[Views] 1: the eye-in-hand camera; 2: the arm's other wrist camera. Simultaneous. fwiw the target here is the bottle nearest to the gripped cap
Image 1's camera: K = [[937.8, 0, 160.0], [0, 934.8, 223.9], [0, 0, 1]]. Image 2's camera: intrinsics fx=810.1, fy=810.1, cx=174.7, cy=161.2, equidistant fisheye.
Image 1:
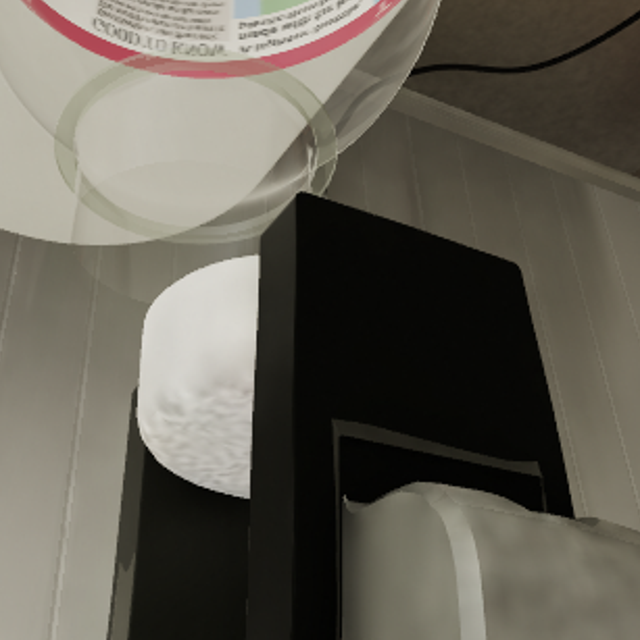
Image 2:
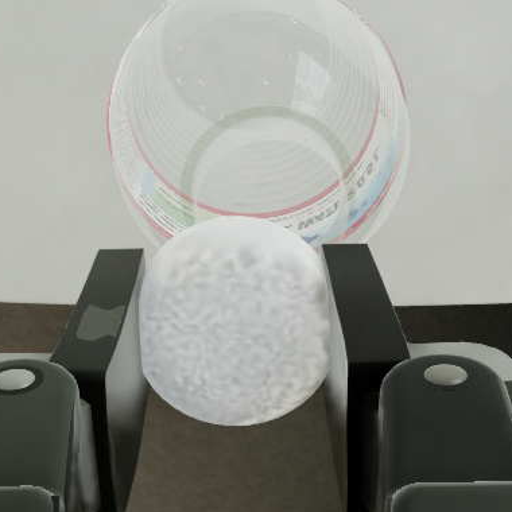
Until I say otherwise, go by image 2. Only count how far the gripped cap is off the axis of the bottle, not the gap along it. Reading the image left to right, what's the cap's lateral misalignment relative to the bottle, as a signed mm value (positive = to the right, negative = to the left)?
-6 mm
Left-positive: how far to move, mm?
-6 mm
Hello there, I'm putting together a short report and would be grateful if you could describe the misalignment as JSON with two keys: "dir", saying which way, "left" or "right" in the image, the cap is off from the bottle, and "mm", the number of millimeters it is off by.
{"dir": "left", "mm": 6}
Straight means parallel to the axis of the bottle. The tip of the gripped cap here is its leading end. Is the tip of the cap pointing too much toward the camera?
No
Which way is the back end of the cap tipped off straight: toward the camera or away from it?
The back end is tipped toward the camera.
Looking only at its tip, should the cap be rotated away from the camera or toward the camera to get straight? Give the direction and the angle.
Toward the camera, 1.6°
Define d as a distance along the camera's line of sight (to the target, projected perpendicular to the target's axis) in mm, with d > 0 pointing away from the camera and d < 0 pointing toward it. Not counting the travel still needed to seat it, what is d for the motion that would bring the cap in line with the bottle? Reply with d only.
-13
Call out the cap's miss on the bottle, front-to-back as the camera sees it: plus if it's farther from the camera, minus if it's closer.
+13 mm
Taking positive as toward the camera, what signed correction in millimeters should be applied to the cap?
+13 mm
